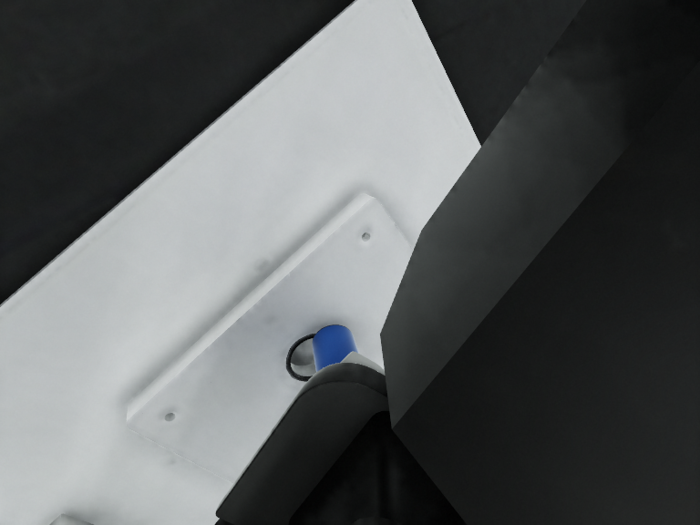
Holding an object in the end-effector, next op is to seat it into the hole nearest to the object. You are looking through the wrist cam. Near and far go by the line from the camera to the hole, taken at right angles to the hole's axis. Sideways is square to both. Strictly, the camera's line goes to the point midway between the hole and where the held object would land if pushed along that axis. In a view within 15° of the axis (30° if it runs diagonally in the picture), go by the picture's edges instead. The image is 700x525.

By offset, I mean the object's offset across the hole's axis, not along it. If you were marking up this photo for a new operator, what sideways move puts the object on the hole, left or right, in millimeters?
Left, 9.5 mm
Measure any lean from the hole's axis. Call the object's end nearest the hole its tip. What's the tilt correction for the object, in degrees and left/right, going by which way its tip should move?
13° left
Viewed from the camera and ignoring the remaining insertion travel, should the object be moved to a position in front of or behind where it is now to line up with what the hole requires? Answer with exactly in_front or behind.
behind
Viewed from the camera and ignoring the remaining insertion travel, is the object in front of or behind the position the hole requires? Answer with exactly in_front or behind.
in_front
